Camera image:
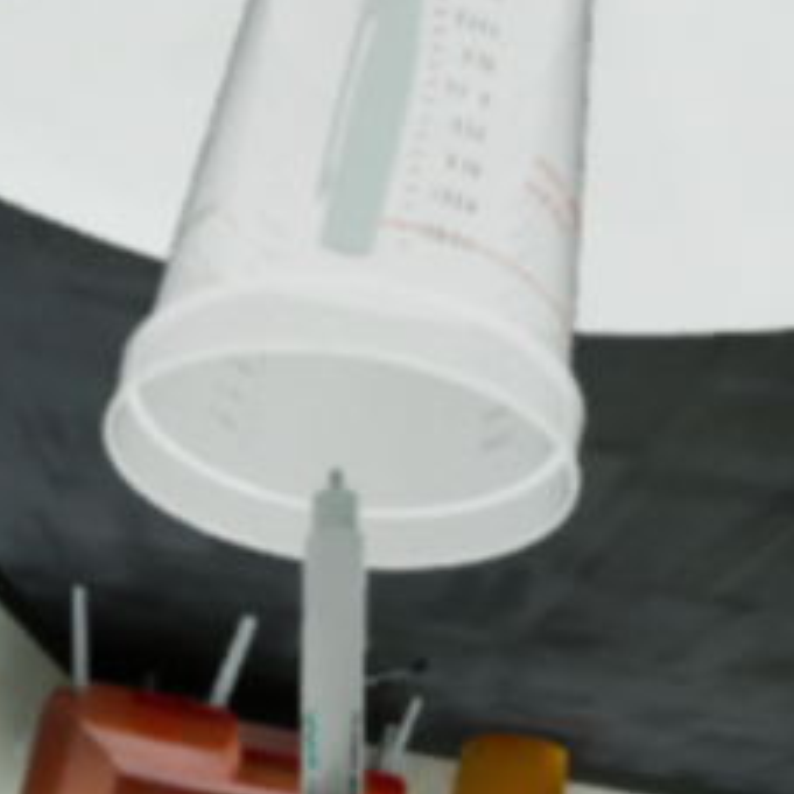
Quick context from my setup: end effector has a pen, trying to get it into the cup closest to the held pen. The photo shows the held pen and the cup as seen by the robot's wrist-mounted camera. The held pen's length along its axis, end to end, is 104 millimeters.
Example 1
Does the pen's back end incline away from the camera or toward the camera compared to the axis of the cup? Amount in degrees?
Toward, 7 degrees
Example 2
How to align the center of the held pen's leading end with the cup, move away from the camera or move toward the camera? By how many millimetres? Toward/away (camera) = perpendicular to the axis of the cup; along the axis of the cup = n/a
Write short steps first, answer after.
Leading end at x=335, y=469, cup at x=331, y=482
Gap along the axis ≈ 0.5 mm
Pushed straight in, it lands at x=336, y=466
Its miss has a component of 16.4 px toward the camera
Scale that way ≈ 2.22 px/mm
Offset = 16.4 / 2.22 = 7.4 mm
So: Away, 7.4 mm
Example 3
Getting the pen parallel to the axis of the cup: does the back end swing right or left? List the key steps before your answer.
Leading end at x=335, y=469
50 mm back along its center line: x=332, y=712
If it were straight, that would be at x=289, y=717
The difference has a component of 40.0 px right
At about 5.31 px/mm, that's 40.0 / 5.31 = 7.5 mm
Its back end leans asin(7.5 / 50) = 9° that way, so its leading end points left
So: Left
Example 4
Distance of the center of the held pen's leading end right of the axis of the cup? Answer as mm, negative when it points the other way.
0.3
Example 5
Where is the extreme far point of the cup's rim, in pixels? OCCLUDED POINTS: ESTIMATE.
x=317, y=560
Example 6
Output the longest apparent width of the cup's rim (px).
463 px
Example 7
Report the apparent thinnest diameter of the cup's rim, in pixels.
205 px
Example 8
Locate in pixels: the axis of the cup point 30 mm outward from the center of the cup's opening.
x=305, y=624
